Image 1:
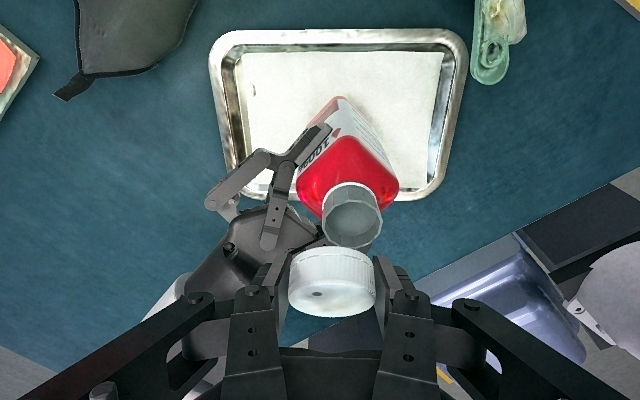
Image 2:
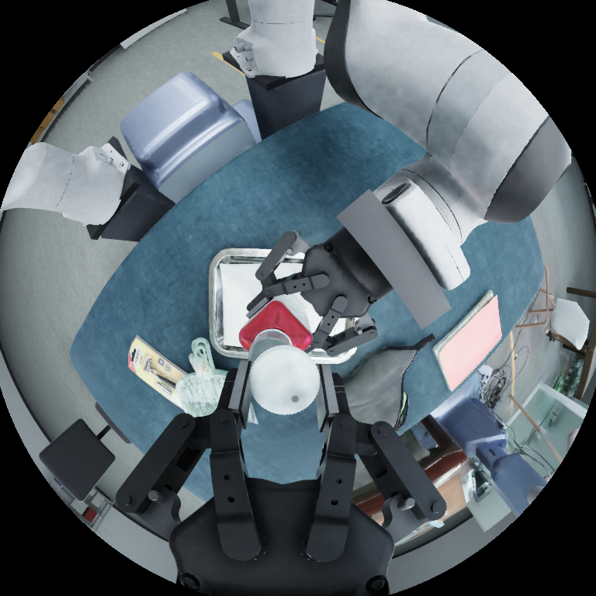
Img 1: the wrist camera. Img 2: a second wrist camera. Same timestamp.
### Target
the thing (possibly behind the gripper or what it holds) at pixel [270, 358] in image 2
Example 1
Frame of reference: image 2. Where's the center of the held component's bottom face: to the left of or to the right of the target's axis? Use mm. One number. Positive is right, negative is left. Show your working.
Leading end at x=284, y=376, target at x=270, y=358
Gap along the axis ≈ 32.4 mm
Pushed straight on, it lands at x=286, y=356
Its miss has a component of 15.5 px right
Scale that way ≈ 1.29 px/mm
Offset = 15.5 / 1.29 = 12.0 mm
So: 12.0
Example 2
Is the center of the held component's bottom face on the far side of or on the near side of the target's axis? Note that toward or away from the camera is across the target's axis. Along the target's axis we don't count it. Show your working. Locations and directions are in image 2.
Image 2: leading end at x=284, y=376, target at x=270, y=358
Image 1: leading end at x=331, y=267, target at x=352, y=225
Let g be the gap along the axis, d the offset away from image 2's camera, and s the offset to the right in image 2
s ≈ 12.0 mm
In image 2 it looks 9.6 mm out along the axis: 0.43 g + 0.9 d - 0.07 s = 9.6
In image 1 it looks 19.6 mm out along the axis: 0.59 g - 0.79 d - 0.19 s = 19.6
Solving: g = 32.1 mm, d = -3.7 mm
So: Near side
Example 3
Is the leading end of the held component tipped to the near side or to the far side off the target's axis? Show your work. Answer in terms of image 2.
If it were straight, the held component would be seen about 30° from end-on
It's seen about 11° from end-on
Its tail end leans 30 - 11 = 19° to the near side, so its leading end points to the far side
So: Far side
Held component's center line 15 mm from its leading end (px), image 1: x=331, y=296
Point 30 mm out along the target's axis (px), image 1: x=356, y=260
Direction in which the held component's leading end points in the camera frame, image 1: [0.02, -0.76, 0.65]
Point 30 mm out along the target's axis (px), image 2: x=265, y=376
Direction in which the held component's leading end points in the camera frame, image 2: [-0.05, 0.18, 0.98]
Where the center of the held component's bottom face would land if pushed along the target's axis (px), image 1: x=330, y=228
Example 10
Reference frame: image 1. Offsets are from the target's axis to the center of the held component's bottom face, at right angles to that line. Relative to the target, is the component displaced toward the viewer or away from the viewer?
Away from the viewer
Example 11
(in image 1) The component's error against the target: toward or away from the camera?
Away
